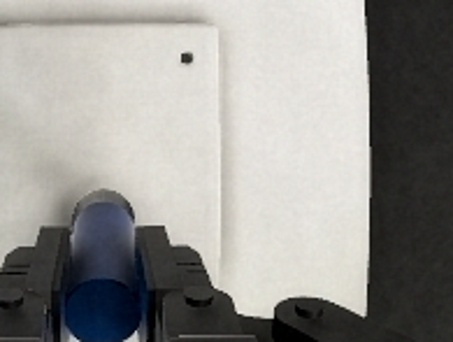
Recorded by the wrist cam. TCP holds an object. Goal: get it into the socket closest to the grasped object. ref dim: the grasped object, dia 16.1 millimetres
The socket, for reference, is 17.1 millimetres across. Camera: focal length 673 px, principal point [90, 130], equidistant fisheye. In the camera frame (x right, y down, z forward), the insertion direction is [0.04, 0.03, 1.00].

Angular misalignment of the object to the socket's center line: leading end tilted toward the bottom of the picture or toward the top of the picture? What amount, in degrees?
Up, 14.0°

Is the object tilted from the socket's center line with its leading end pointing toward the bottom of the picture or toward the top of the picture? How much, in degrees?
Up, 14.0°

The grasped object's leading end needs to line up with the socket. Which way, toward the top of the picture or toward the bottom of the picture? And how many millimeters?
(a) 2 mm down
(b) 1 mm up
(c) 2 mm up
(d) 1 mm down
c

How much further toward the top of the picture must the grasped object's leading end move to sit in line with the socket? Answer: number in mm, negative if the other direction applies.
2
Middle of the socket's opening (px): [103, 220]
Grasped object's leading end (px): [103, 229]
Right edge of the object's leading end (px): [133, 229]
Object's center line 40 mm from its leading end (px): [102, 294]
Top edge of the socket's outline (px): [103, 189]
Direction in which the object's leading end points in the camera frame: [0.02, -0.21, 0.98]

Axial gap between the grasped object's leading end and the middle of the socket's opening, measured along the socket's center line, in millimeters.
Hard to tell when looking along the axis: probably 0 to 15 mm. A side view would settle it.
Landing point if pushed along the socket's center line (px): [104, 226]
